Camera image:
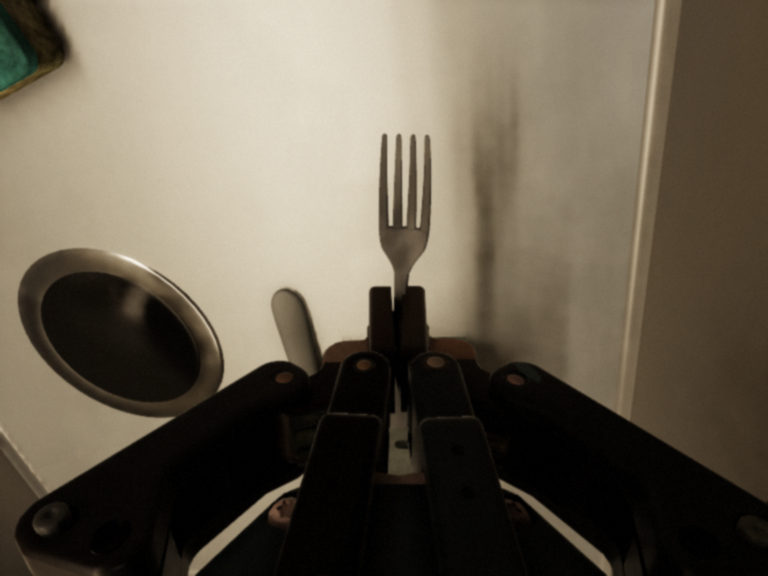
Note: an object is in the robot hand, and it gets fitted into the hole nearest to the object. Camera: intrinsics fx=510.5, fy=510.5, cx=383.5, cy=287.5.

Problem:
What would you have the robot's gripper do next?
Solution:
Tilt the object's tail end 10° to the left and 2° nearer to the camera, pivoting on its leading end. Shift the object 1 mm to the right and 3 mm further from the camera. Then slide it straight in.
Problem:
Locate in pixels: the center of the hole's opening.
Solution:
[404, 444]
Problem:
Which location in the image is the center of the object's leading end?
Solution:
[398, 427]
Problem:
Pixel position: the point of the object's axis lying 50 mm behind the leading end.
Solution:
[401, 303]
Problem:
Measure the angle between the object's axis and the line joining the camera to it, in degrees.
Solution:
48°
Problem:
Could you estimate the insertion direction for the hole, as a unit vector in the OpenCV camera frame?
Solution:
[0.16, 0.85, 0.50]
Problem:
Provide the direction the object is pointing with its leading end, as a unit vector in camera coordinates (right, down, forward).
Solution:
[0.00, 0.89, 0.46]
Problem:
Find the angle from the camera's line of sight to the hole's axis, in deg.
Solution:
43°
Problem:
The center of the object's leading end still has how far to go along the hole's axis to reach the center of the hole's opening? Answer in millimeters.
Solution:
12 mm
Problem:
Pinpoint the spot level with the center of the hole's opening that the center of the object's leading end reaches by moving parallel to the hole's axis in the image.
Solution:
[403, 450]
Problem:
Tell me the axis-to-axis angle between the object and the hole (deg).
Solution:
10°
